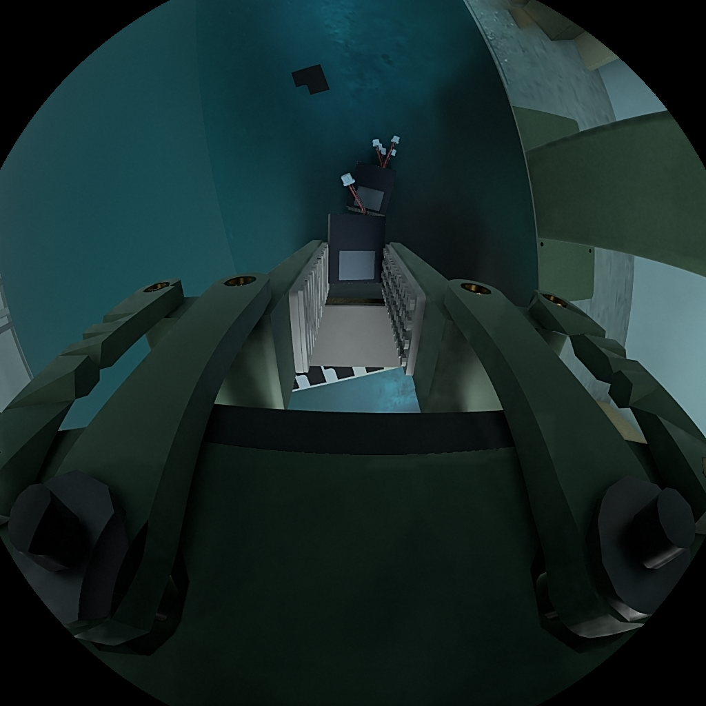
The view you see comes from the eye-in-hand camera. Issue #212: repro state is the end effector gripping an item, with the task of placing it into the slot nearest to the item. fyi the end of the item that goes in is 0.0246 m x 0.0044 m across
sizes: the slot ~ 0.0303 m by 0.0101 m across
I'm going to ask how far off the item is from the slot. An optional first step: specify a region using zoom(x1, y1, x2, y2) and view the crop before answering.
zoom(260, 120, 460, 320)
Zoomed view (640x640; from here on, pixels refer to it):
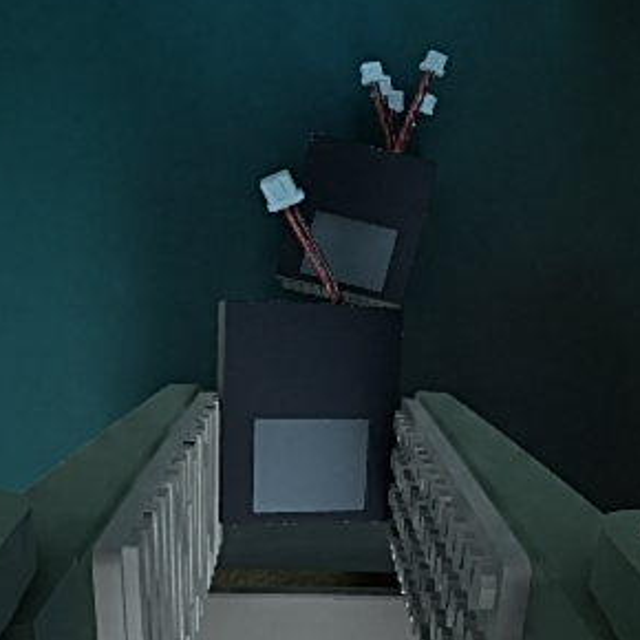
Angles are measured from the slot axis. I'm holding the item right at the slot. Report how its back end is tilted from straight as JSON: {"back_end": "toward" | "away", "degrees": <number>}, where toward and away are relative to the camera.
{"back_end": "toward", "degrees": 2}
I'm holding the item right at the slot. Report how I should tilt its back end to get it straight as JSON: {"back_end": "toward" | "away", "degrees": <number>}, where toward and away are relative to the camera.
{"back_end": "away", "degrees": 2}
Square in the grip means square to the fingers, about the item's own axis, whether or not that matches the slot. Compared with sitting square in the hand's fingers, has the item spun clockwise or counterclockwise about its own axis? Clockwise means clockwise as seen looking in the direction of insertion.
counterclockwise
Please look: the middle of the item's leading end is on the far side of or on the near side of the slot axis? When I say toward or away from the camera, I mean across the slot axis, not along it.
near side
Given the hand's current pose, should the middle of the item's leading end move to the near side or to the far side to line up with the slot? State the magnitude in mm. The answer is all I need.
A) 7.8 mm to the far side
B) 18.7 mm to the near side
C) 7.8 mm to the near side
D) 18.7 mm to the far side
A
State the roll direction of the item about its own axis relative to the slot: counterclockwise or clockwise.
counterclockwise
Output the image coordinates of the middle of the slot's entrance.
(307, 578)
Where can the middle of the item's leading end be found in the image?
(305, 520)
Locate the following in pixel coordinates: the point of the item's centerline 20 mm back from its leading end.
(309, 378)
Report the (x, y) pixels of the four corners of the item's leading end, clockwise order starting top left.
(215, 520), (380, 515), (392, 522), (222, 527)
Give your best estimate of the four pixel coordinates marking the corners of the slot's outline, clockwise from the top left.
(211, 569), (403, 573), (410, 588), (203, 585)
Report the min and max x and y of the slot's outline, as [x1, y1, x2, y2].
[203, 569, 410, 588]
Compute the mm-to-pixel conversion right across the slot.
6.6
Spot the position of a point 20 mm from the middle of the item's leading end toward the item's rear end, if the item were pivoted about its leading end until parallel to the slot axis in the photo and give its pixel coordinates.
(307, 378)
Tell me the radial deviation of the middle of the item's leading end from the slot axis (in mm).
7.8
